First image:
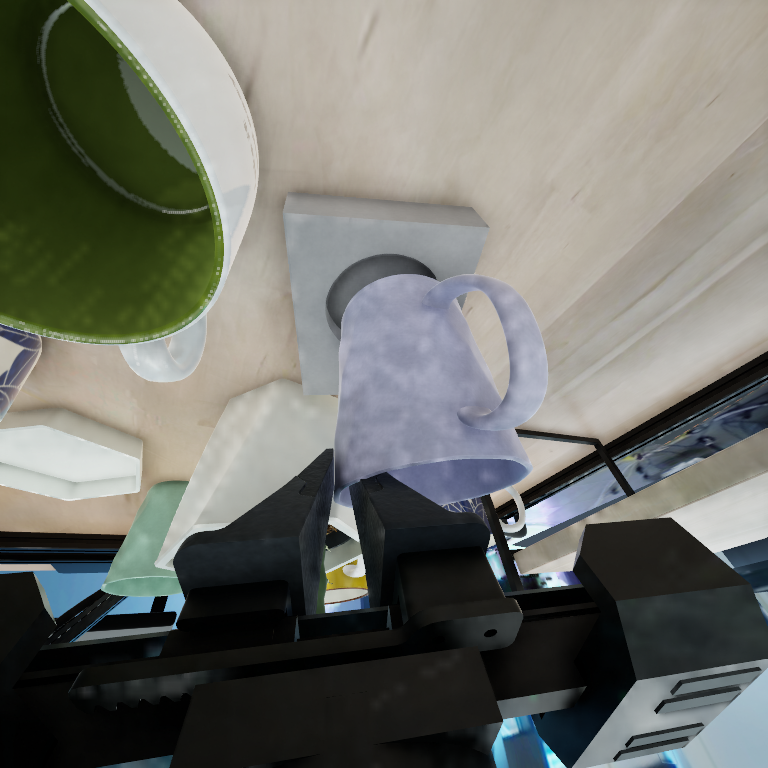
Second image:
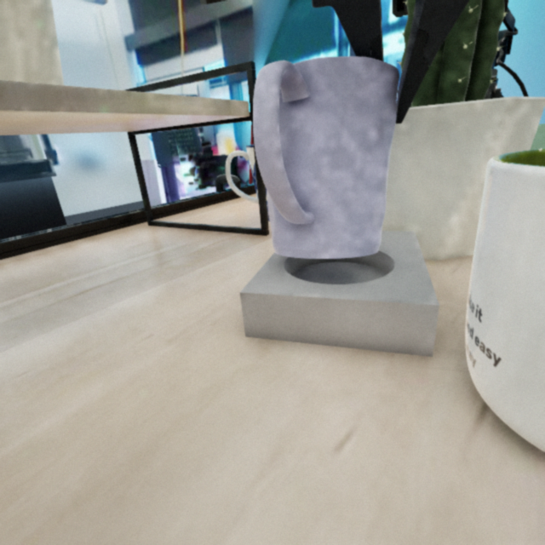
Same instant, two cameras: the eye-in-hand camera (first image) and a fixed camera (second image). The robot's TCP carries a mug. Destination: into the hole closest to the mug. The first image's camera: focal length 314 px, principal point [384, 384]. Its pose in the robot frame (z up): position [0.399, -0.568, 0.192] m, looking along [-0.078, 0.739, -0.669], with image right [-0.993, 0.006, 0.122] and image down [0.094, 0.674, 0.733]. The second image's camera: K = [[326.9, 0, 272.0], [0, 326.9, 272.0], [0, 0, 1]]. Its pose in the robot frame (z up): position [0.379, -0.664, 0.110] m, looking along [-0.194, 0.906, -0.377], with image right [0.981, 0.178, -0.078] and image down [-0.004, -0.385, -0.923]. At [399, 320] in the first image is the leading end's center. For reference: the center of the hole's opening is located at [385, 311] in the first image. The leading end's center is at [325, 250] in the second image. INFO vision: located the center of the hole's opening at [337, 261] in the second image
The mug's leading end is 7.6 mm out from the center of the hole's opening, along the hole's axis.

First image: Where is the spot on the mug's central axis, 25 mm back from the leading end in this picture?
[405, 353]
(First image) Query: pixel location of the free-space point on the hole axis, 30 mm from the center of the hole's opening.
[391, 342]
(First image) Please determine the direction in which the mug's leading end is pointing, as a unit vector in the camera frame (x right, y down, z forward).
[-0.11, -0.85, 0.52]
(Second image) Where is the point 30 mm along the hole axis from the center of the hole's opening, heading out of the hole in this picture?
[337, 217]
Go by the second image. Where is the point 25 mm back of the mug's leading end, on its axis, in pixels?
[325, 212]
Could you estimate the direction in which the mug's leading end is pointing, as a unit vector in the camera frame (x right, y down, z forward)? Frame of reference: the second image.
[0.03, 0.98, 0.20]
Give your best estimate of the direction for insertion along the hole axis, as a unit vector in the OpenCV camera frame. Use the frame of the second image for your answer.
[0.08, 0.92, 0.38]
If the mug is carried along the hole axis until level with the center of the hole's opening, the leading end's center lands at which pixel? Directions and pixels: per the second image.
[325, 261]
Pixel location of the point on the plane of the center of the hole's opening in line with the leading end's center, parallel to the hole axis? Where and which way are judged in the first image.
[397, 312]
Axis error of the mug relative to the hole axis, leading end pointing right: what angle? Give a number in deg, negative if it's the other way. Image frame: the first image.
3
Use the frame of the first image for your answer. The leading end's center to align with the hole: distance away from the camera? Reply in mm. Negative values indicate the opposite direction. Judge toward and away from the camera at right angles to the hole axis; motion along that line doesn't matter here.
-3.3
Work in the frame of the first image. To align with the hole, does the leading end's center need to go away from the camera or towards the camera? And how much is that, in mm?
3.3 mm towards
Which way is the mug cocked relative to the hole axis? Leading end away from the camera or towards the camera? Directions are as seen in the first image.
towards
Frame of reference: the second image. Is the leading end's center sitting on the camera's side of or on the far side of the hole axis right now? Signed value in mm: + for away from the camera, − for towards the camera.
1.8
